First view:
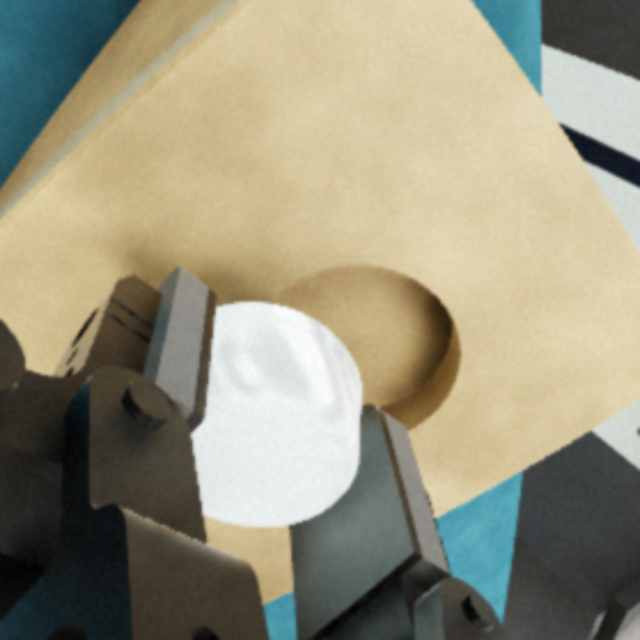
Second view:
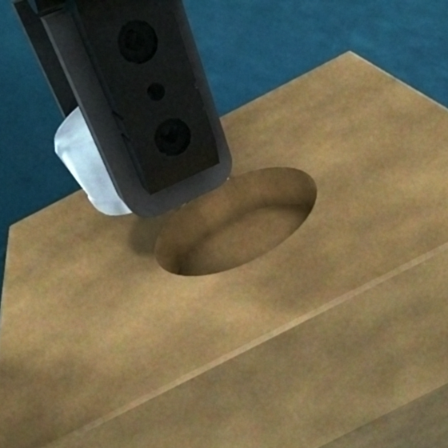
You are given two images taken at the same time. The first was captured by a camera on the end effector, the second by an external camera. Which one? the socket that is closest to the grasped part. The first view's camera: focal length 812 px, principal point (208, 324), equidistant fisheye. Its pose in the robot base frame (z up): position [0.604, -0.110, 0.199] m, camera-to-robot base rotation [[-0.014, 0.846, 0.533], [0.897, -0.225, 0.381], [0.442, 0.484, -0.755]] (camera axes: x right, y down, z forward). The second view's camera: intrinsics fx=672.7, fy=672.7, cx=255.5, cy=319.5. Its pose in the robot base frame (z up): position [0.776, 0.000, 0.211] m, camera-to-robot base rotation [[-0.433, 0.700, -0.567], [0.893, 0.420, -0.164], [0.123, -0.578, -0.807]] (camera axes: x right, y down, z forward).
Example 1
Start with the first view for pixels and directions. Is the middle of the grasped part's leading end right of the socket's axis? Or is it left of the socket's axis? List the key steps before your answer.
Leading end at (260, 385), socket at (353, 361)
Gap along the axis ≈ 12.5 mm
Pushed straight in, it lands at (264, 341)
Its miss has a component of 89.8 px left
Scale that way ≈ 5.83 px/mm
Offset = 89.8 / 5.83 = 15.4 mm
Answer: Left
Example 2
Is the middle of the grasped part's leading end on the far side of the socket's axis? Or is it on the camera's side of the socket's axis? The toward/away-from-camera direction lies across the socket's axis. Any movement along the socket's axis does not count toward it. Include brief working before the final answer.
The first view: leading end at (260, 385), socket at (353, 361)
The second view: leading end at (158, 167), socket at (233, 218)
Let g be the gap along the axis, d the offset away from the first view's camera, and s the offset to the right in the first view
s ≈ -15.4 mm
In the first view it looks 2.8 mm out along the axis: 0.57 g + 0.82 d + 0.08 s = 2.8
In the second view it looks 16.9 mm out along the axis: 0.89 g - 0.36 d - 0.29 s = 16.9
Solving: g = 12.5 mm, d = -3.7 mm
Answer: Camera's side
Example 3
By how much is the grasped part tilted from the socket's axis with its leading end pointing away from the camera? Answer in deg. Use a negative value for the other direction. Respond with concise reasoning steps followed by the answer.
If it were straight, the grasped part would be seen about 36° from end-on
It's seen about 40° from end-on
Its tail end leans 40 - 36 = 4° away from the camera, so its leading end points towards the camera
Answer: -4
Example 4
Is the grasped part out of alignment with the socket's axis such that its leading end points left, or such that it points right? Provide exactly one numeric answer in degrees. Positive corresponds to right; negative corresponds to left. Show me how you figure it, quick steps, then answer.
Leading end at (260, 385)
10 mm back along its center line: (251, 428)
If it were straight, that would be at (255, 425)
The difference has a component of 4.5 px left
At about 6.74 px/mm, that's 4.5 / 6.74 = 0.7 mm
Its tail end leans asin(0.7 / 10) = 4° that way, so its leading end points right
Answer: 4
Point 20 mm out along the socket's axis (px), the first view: (358, 436)
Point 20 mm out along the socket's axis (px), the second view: (192, 135)
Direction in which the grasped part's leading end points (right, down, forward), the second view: [0.46, 0.67, 0.59]
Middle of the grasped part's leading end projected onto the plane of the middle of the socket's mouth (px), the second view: (183, 213)
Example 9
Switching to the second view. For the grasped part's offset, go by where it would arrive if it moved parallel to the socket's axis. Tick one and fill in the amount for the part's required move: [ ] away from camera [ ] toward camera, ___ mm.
Toward camera, 12.9 mm
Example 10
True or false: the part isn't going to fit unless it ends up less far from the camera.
True
